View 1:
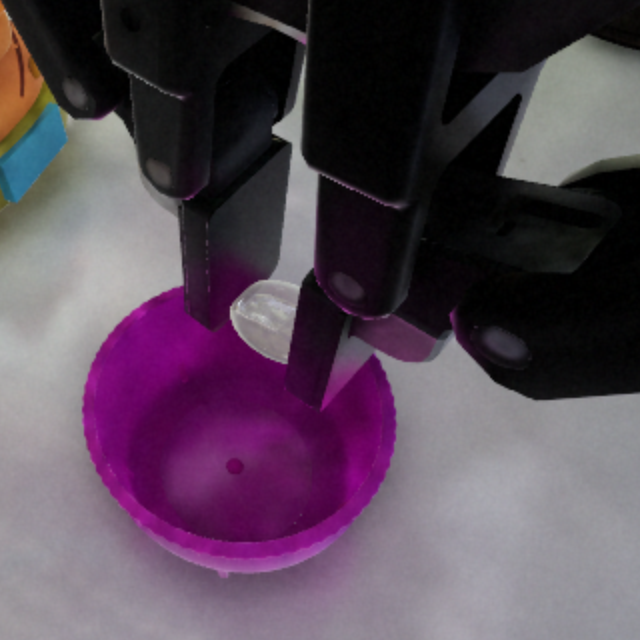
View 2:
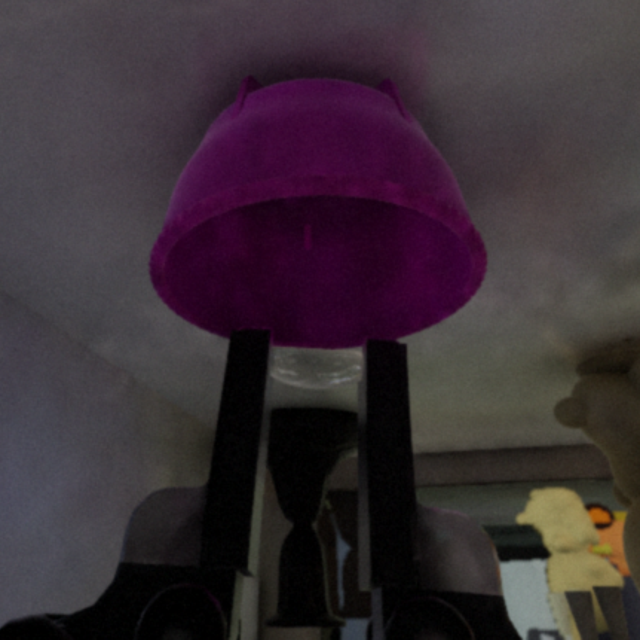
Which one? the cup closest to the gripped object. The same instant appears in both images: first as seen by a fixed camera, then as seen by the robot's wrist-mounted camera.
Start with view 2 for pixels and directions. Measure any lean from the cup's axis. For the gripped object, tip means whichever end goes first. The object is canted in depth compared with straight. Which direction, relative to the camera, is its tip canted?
Toward the camera
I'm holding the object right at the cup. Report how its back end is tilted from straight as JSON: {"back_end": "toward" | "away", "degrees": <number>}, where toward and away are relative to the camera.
{"back_end": "away", "degrees": 22}
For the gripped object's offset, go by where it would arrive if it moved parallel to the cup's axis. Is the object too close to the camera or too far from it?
Too far
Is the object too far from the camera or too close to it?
Too far from the camera, by 15 mm.
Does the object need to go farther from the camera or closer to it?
Closer to the camera, by 15 mm.
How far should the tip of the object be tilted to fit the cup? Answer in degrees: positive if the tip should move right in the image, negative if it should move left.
-4°
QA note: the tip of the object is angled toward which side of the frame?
Right
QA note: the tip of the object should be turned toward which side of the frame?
Left
